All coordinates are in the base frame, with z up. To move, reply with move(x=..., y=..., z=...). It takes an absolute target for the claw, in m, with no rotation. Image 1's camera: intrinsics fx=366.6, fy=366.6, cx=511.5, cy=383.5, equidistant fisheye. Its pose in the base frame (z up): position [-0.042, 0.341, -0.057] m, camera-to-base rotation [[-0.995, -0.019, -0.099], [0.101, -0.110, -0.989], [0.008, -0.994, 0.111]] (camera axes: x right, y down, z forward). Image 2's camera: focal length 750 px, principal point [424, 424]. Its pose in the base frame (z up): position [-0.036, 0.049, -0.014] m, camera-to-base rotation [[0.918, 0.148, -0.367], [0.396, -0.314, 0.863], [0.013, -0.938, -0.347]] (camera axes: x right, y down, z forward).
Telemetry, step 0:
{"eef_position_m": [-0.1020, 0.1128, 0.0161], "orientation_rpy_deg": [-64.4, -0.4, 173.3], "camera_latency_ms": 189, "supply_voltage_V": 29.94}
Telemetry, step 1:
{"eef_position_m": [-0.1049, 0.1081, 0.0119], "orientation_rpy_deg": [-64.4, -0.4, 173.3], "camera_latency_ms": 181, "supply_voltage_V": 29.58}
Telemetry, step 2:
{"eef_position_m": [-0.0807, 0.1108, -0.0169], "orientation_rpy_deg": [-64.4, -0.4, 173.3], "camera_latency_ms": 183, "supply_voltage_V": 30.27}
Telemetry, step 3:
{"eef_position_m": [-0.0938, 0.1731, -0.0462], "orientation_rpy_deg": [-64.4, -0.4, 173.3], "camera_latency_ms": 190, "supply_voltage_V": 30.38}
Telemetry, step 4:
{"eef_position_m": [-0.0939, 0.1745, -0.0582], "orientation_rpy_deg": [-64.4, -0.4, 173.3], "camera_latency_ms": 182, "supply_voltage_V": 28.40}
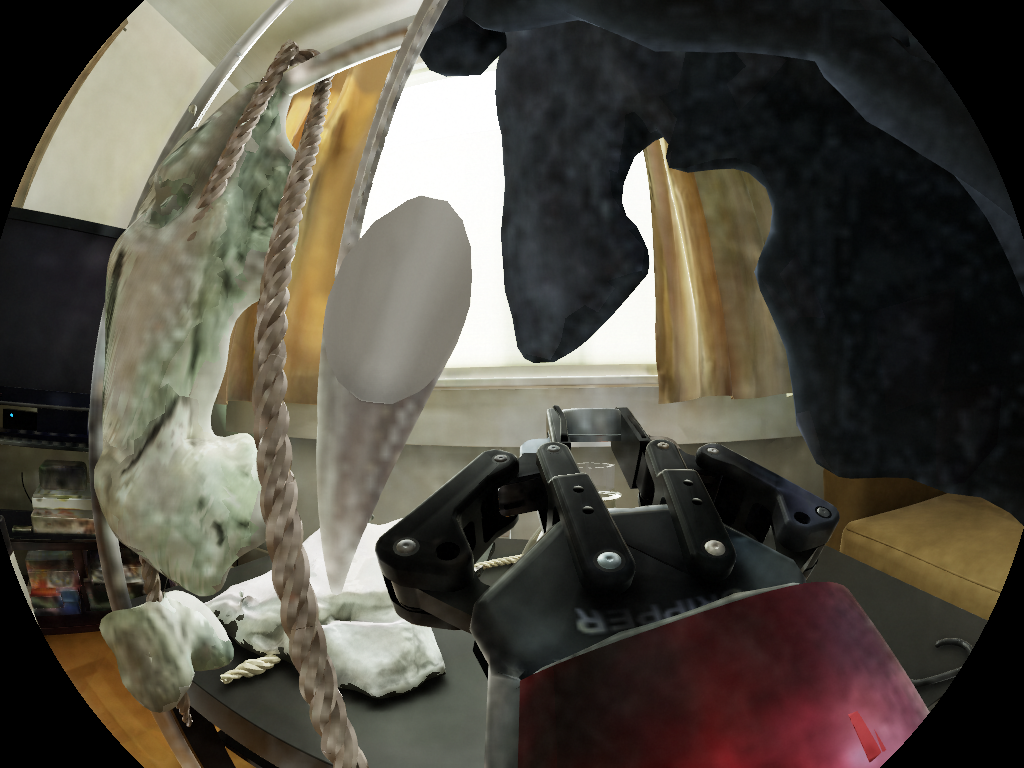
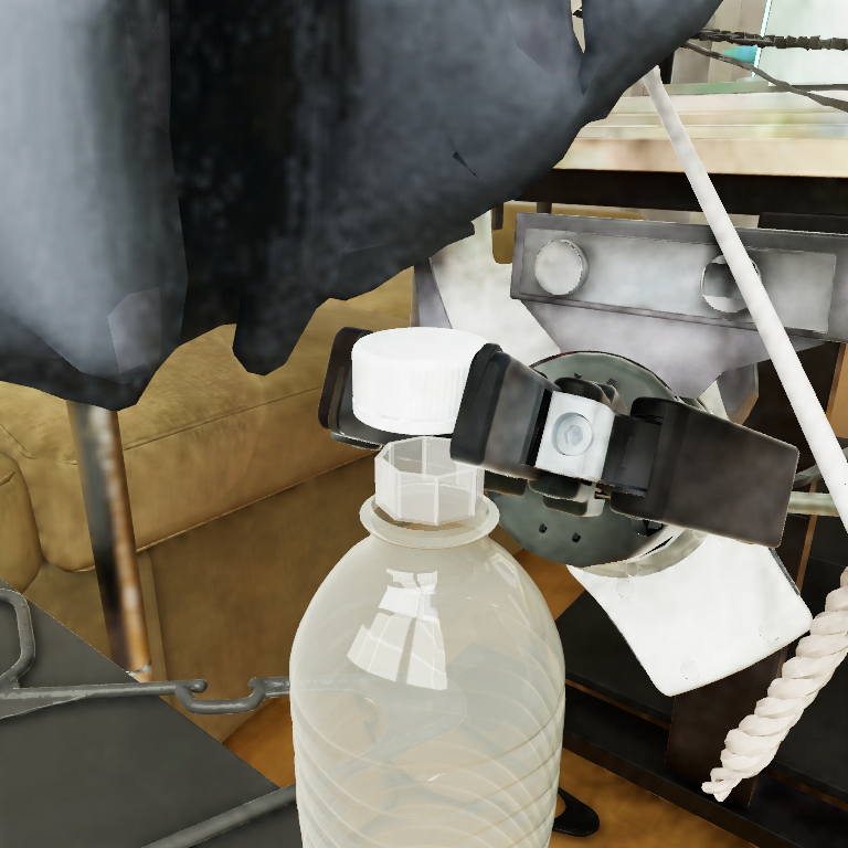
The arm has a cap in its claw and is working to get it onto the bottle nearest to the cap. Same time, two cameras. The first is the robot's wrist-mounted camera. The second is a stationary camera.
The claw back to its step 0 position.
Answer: move(x=-0.1020, y=0.1128, z=0.0161)
